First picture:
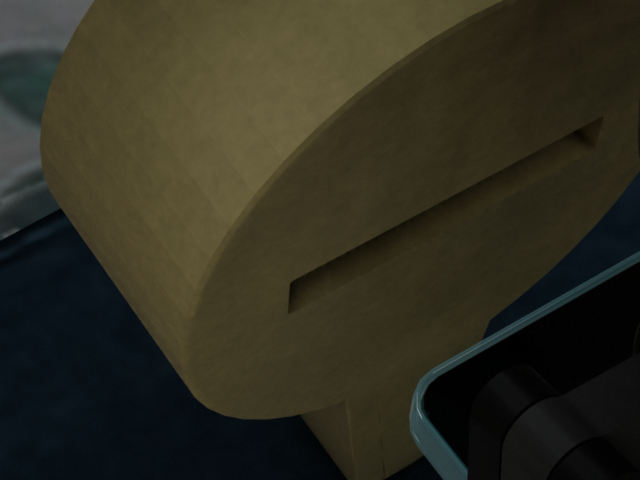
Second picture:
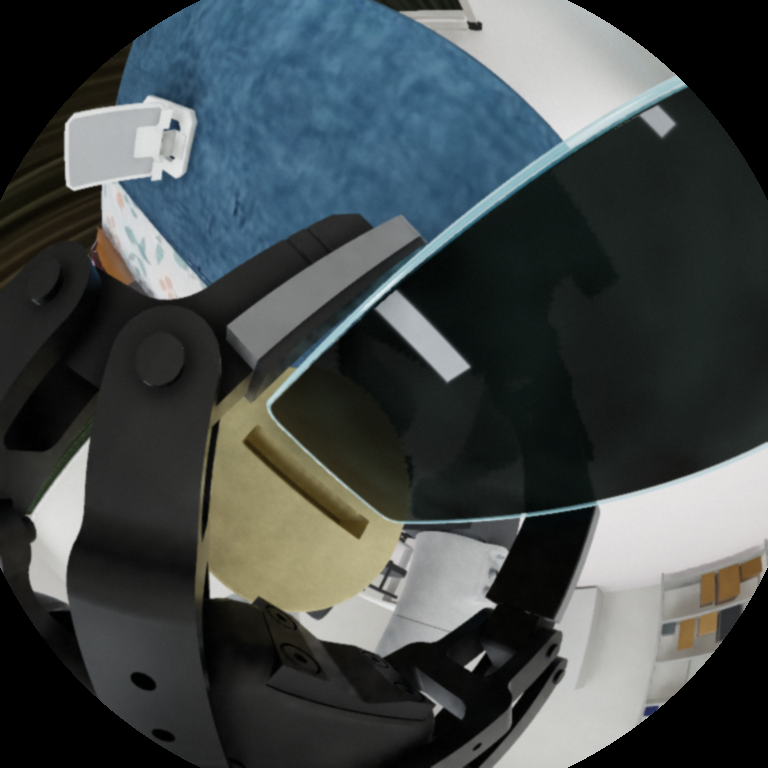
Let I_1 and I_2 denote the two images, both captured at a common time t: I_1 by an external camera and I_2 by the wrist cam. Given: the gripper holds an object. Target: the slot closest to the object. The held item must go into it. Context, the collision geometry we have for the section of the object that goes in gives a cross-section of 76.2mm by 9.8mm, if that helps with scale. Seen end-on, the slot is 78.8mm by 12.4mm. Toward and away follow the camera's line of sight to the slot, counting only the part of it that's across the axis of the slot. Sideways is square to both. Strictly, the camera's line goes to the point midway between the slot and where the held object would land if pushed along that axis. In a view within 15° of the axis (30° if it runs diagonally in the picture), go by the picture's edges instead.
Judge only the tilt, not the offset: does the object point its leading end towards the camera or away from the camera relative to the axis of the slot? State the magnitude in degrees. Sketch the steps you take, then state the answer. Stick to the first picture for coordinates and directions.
If it were straight, the object would be seen about 70° from end-on
It's seen about 69° from end-on
Its back end leans 70 - 69 = 1° towards the camera, so its leading end points away from the camera
Answer: 1 degree away
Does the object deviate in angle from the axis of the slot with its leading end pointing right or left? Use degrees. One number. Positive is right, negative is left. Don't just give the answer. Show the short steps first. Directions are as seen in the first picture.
Leading end at (545, 314)
10 mm back along its center line: (576, 349)
If it were straight, that would be at (575, 350)
The difference has a component of 0.6 px right
At about 5.0 px/mm, that's 0.6 / 5.0 = 0.1 mm
Its back end leans asin(0.1 / 10) = 1° that way, so its leading end points left
Answer: -1
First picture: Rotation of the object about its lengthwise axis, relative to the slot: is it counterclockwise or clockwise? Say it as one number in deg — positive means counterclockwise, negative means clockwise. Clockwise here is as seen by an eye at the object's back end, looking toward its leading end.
-1
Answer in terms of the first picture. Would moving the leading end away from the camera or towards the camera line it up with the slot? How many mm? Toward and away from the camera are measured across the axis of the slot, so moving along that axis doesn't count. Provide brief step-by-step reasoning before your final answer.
The first picture: leading end at (545, 314), slot at (449, 213)
The second picture: leading end at (334, 464), slot at (309, 487)
Let g be the gap along the axis, d the offset away from the first picture's camera, and s the offset to the right in the first picture
s ≈ 2.0 mm
In the first picture it looks 28.2 mm out along the axis: 0.91 g + 0.41 d = 28.2
In the second picture it looks -8.0 mm across the axis (down is positive): -0.94 d - 0.34 s = -8.0
Solving: g = 27.5 mm, d = 7.8 mm
Answer: 7.8 mm towards
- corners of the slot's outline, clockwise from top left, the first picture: (290, 282), (604, 115), (594, 149), (287, 315)
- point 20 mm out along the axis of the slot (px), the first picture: (507, 283)
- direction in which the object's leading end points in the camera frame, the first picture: [-0.56, -0.70, 0.45]
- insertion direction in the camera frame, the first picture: [-0.55, -0.71, 0.43]
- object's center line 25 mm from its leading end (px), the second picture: (368, 455)
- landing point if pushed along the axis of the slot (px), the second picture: (308, 471)
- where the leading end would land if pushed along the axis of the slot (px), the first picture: (466, 218)
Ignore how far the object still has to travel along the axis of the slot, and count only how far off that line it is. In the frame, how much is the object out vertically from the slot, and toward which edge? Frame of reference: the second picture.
7.9 mm, toward the top edge
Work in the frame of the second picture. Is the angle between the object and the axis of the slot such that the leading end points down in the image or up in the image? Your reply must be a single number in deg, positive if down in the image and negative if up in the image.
0
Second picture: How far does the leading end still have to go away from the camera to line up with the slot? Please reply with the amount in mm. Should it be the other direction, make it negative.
-1.3
